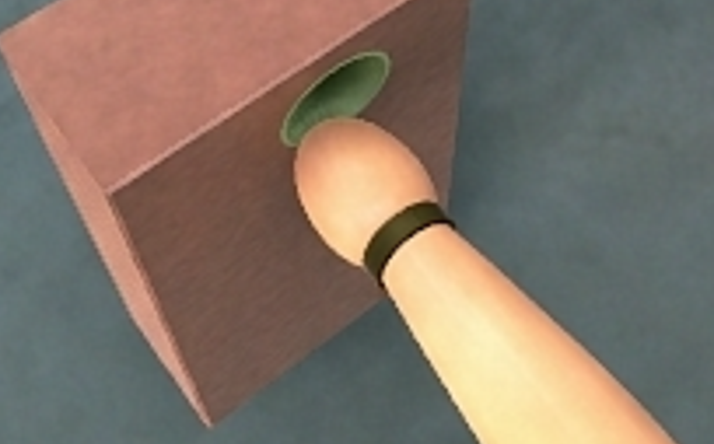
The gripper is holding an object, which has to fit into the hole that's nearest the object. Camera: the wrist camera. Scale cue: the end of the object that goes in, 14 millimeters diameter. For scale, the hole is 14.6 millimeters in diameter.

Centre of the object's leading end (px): (316, 132)
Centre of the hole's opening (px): (336, 99)
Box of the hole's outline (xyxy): [285, 55, 385, 143]
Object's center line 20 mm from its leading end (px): (413, 250)
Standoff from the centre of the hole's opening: 0.7 mm
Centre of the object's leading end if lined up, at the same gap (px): (340, 103)
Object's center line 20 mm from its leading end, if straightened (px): (420, 258)
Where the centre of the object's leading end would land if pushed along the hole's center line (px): (313, 128)
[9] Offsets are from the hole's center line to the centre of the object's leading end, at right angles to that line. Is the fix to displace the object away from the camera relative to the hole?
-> No
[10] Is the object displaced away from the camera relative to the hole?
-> Yes
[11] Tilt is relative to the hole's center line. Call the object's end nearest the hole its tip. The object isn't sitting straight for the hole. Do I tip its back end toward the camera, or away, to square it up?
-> Away
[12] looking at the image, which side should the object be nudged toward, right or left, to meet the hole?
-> right
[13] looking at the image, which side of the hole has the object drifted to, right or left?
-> left
